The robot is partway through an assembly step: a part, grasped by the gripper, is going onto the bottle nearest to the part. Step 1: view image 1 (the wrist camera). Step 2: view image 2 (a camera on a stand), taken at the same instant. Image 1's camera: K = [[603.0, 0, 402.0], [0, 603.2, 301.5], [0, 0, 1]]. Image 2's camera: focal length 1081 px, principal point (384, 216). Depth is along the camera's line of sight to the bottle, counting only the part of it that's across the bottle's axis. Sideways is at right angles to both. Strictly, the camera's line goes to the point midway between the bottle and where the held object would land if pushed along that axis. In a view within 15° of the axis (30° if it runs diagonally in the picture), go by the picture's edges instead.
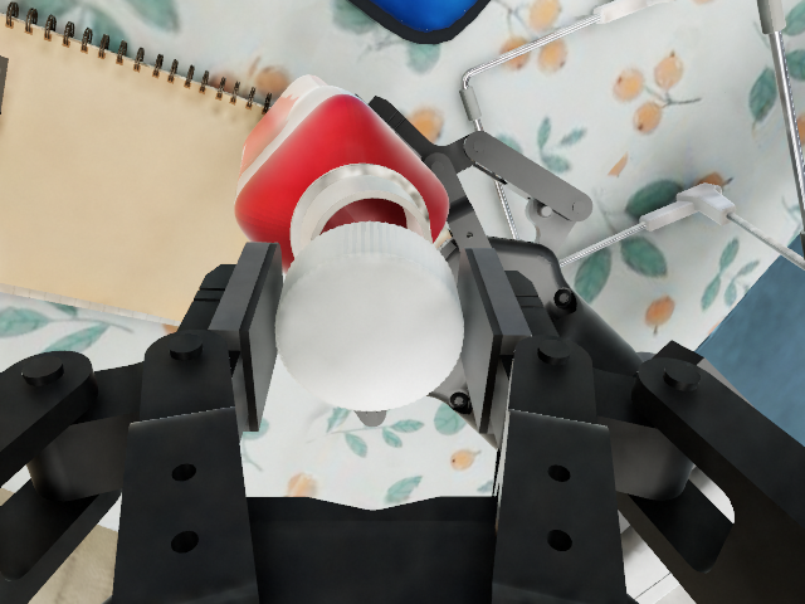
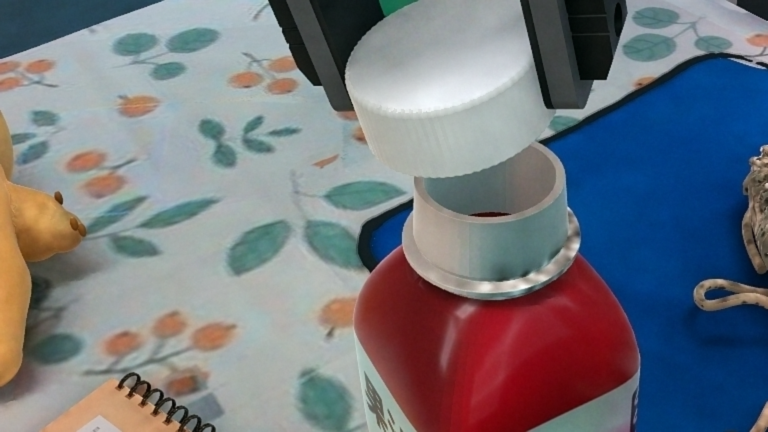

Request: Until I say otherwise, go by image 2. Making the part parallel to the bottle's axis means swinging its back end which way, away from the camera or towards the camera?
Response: Away

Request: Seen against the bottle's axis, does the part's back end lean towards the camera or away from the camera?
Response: Towards

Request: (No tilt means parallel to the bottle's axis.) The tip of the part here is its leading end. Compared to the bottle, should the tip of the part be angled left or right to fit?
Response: Left.

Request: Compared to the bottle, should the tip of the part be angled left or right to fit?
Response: Left.

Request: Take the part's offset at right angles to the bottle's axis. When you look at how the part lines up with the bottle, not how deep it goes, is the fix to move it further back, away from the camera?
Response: Yes

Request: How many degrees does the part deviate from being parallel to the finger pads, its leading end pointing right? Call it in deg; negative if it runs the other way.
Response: 0.2

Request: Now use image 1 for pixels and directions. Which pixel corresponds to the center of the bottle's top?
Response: (372, 253)

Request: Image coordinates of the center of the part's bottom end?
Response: (370, 301)

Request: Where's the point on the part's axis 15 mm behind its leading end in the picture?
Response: (370, 336)

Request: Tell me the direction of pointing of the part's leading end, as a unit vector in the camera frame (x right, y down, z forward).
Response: [-0.04, -0.51, 0.86]

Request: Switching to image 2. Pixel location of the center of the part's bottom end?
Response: (461, 110)

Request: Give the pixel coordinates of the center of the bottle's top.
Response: (489, 174)

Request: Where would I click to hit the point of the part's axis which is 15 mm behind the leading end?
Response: (443, 52)

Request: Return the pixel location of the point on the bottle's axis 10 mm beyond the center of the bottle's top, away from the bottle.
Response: (488, 137)

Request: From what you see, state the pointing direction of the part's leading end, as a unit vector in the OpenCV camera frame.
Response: [0.29, 0.70, 0.65]

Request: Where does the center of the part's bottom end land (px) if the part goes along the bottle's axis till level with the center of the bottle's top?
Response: (464, 186)

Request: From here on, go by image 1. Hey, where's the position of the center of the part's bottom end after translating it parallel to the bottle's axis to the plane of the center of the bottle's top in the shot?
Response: (357, 272)

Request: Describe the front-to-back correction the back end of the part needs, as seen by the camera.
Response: Leaning toward the camera
